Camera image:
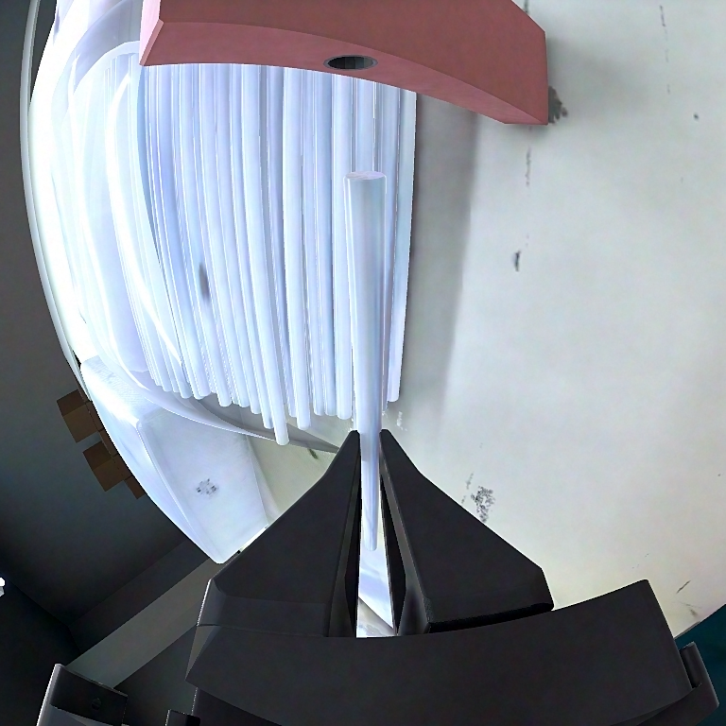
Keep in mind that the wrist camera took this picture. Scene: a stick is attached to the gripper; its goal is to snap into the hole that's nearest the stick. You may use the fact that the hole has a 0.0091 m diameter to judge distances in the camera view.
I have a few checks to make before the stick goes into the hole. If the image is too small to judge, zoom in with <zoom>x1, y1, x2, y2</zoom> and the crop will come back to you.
<zoom>220, 0, 570, 350</zoom>
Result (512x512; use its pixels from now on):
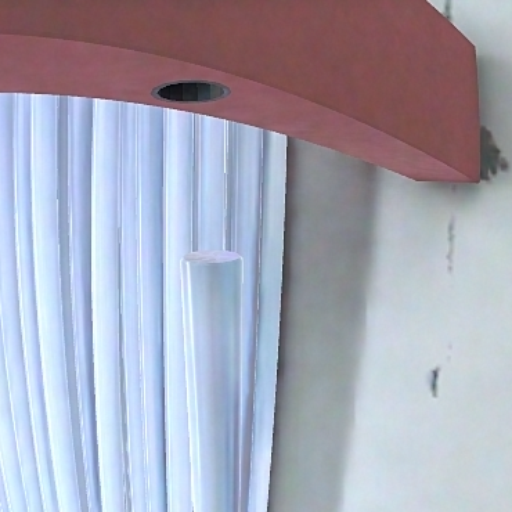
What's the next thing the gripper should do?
Swing the stick's back end 15° to the near side, pivoting on its leading end. Shift the stick 2.3 mm left and 7.4 mm to the far side. Then slide it straight in.
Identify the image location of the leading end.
x=211, y=256
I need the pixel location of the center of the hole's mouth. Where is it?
x=190, y=92
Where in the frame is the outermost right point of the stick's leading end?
x=243, y=255
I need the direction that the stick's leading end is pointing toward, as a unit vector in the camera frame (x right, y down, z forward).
[-0.02, -0.72, -0.70]
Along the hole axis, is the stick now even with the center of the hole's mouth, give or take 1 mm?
no
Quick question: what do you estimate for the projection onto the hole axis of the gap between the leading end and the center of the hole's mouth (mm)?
24.7 mm
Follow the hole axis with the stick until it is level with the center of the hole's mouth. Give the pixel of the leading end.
x=208, y=74
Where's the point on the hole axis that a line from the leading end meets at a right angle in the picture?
x=193, y=257
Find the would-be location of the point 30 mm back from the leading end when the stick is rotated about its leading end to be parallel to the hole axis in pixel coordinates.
x=214, y=475
